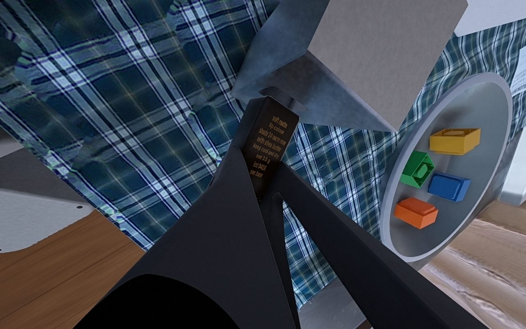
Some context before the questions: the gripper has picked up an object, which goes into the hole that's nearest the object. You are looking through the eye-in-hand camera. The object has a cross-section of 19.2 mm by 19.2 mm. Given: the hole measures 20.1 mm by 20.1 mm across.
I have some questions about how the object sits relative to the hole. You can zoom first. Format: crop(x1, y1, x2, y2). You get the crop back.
crop(220, 50, 380, 210)
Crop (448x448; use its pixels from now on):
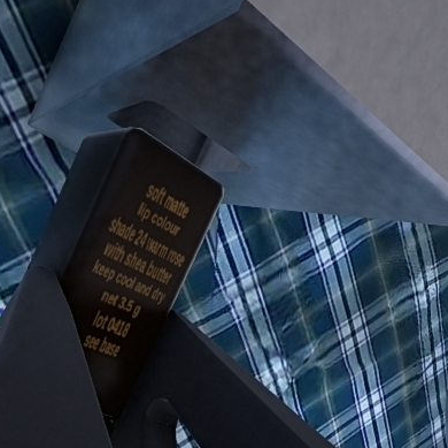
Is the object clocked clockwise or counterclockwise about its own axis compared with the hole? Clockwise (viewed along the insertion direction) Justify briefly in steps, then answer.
Across its leading end, its midline runs from (108, 125) to (196, 184)
Matched to the hole, that would run from (106, 126) to (199, 184)
So it's rolled about 5° clockwise
Final answer: Clockwise
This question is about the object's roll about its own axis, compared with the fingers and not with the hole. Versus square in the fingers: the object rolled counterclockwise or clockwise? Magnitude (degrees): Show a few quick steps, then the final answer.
Across its leading end, its midline runs from (108, 125) to (196, 184)
Square in the fingers, that would run from (105, 126) to (200, 184)
So it's rolled about 8° clockwise
Final answer: Clockwise, 8 degrees
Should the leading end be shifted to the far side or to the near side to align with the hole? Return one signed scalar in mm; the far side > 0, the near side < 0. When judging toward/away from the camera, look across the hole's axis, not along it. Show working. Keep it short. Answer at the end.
Leading end at (155, 156), hole at (175, 141)
Gap along the axis ≈ 3.6 mm
Pushed straight in, it lands at (165, 135)
Its miss has a component of 0.7 px to the near side
Scale that way ≈ 1.79 px/mm
Offset = 0.7 / 1.79 = 0.4 mm
Final answer: 0.4
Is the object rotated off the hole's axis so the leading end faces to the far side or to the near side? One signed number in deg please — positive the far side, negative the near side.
1
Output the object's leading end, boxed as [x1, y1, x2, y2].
[84, 120, 232, 186]
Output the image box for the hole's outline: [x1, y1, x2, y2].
[102, 98, 258, 172]
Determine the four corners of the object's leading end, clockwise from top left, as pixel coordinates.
(84, 130), (137, 120), (232, 186), (168, 182)
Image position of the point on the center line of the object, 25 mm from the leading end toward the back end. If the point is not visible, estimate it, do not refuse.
(91, 298)
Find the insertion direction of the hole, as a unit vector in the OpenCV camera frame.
[0.42, -0.90, -0.11]
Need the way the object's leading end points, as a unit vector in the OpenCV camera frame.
[0.42, -0.91, -0.09]
